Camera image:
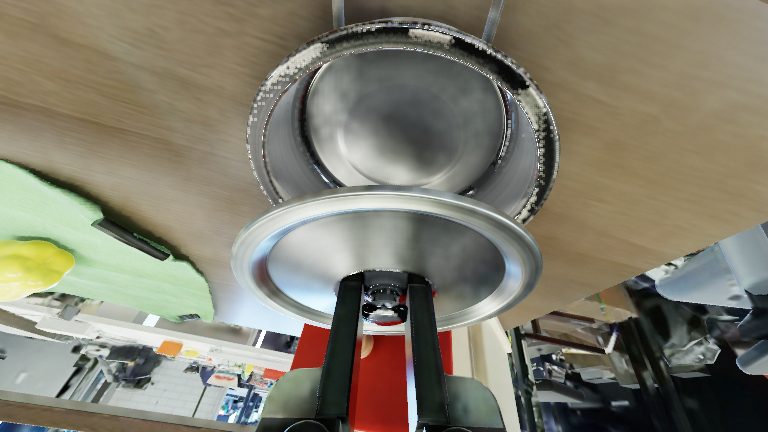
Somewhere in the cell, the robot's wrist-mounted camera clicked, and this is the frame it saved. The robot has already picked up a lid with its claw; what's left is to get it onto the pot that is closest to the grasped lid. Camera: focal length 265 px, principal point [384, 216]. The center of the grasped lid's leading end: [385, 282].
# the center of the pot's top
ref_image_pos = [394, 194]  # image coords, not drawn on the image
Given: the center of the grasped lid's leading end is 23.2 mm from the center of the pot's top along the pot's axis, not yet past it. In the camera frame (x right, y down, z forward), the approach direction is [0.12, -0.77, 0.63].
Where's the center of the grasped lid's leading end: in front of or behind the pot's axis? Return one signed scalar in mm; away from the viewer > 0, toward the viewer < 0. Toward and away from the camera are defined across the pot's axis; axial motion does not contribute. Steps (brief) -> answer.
Leading end at [385, 282], pot at [394, 194]
Gap along the axis ≈ 23.2 mm
Pushed straight on, it lands at [391, 230]
Its miss has a component of 35.9 px away from the viewer
Scale that way ≈ 1.69 px/mm
Offset = 35.9 / 1.69 = 21.2 mm
=> +21.2
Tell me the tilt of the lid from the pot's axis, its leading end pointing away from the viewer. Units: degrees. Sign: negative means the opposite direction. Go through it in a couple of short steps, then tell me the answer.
If it were straight, the lid would be seen about 65° from end-on
It's seen about 64° from end-on
Its back end leans 65 - 64 = 1° toward the viewer, so its leading end points away from the viewer
=> +1
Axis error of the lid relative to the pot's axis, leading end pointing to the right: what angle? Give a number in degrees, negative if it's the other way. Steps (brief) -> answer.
Leading end at [385, 282]
10 mm back along its center line: [384, 311]
If it were straight, that would be at [381, 311]
The difference has a component of 2.7 px to the right
At about 3.03 px/mm, that's 2.7 / 3.03 = 0.9 mm
Its back end leans asin(0.9 / 10) = 5° that way, so its leading end points to the left
=> -5
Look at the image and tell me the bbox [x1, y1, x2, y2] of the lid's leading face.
[261, 201, 512, 322]
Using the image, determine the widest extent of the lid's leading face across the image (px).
252 px
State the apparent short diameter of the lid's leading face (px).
120 px
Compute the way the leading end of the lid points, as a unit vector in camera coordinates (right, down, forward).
[0.02, -0.77, 0.64]
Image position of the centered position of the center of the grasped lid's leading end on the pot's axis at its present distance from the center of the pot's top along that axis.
[386, 251]
